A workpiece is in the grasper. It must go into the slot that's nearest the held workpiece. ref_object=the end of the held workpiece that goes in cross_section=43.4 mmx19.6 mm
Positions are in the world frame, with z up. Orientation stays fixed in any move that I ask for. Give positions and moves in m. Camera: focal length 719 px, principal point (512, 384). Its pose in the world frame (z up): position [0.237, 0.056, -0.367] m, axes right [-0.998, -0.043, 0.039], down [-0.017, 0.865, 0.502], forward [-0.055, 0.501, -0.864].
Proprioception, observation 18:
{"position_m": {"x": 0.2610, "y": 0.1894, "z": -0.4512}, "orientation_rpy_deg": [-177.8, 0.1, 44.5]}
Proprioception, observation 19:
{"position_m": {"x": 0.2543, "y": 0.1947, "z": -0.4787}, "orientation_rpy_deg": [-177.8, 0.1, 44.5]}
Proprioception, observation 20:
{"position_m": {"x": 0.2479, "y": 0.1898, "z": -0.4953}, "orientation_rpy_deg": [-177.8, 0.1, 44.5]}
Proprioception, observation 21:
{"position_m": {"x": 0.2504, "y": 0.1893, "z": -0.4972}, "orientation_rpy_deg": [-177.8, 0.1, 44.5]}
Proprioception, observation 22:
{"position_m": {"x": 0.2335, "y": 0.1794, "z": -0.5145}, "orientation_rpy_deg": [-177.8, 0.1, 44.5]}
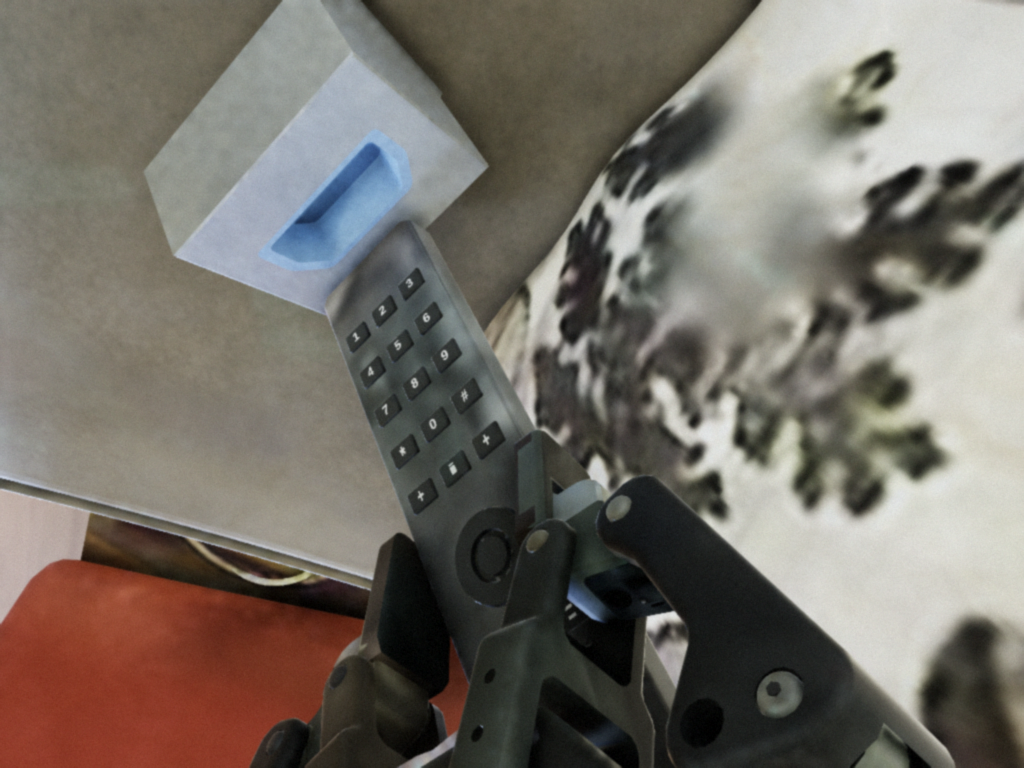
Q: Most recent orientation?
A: [-177.8, 0.1, 44.5]
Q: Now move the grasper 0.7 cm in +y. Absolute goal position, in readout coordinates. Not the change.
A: {"x": 0.2335, "y": 0.1864, "z": -0.5145}
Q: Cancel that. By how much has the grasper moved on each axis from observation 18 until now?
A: {"x": -0.0275, "y": -0.0100, "z": -0.0633}
